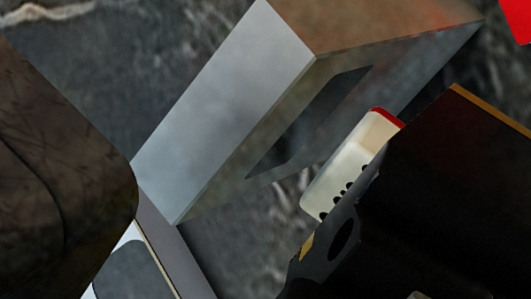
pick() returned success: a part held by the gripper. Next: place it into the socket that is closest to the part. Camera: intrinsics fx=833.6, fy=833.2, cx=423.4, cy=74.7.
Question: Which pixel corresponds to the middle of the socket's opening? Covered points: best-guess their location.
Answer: (309, 122)
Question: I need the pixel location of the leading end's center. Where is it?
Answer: (334, 154)
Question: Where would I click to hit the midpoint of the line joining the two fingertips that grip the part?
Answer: (404, 202)
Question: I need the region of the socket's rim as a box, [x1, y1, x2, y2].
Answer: [241, 63, 375, 181]
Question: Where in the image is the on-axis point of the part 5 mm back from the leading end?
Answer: (353, 168)
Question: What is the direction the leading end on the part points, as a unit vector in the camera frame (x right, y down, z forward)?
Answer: [-0.80, -0.60, -0.08]
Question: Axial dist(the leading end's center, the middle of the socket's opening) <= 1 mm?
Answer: No
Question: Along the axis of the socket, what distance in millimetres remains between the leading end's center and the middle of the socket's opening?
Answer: 9.0 mm
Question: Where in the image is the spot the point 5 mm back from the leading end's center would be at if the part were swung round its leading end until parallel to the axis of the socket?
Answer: (349, 172)
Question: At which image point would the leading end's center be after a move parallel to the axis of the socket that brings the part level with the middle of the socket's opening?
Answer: (307, 123)
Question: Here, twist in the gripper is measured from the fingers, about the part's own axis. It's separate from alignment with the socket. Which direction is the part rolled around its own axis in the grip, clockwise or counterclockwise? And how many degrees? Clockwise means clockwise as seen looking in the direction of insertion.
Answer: 21° counterclockwise
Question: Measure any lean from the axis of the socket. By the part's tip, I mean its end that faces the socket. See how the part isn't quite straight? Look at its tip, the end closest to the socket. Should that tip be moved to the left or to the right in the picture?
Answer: Right
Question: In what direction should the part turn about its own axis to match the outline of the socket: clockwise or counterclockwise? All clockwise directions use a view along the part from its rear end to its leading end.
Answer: Clockwise
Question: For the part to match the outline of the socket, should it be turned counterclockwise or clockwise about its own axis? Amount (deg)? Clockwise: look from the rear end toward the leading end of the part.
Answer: 21° clockwise
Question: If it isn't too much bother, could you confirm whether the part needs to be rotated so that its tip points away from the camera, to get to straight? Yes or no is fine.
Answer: Yes
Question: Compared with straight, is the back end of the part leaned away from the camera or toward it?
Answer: Away from the camera
